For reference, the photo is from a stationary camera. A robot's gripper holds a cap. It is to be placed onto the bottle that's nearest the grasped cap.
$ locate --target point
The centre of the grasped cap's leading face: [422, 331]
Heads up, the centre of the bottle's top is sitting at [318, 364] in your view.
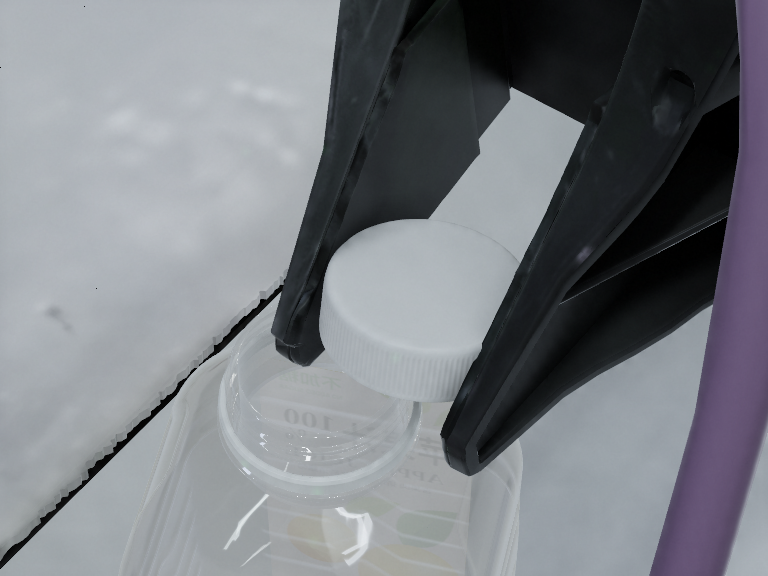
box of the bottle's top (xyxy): [230, 293, 406, 438]
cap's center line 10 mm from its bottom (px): [427, 291]
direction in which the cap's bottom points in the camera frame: [-0.09, 0.76, 0.65]
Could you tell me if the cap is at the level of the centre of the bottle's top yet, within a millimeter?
no
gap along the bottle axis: 21.2 mm
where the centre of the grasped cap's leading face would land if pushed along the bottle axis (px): [420, 394]
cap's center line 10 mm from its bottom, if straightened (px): [423, 300]
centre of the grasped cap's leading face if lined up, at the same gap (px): [316, 300]
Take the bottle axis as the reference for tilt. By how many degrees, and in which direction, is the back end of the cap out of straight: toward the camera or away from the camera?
13°, away from the camera
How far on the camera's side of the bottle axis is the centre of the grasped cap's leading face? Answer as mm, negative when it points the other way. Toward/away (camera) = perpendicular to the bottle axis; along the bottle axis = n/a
7.3
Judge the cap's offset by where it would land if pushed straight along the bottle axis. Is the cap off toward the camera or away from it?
toward
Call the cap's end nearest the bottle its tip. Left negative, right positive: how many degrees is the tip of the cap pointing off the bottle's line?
-5°
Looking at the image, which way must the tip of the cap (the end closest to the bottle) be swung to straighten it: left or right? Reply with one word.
right
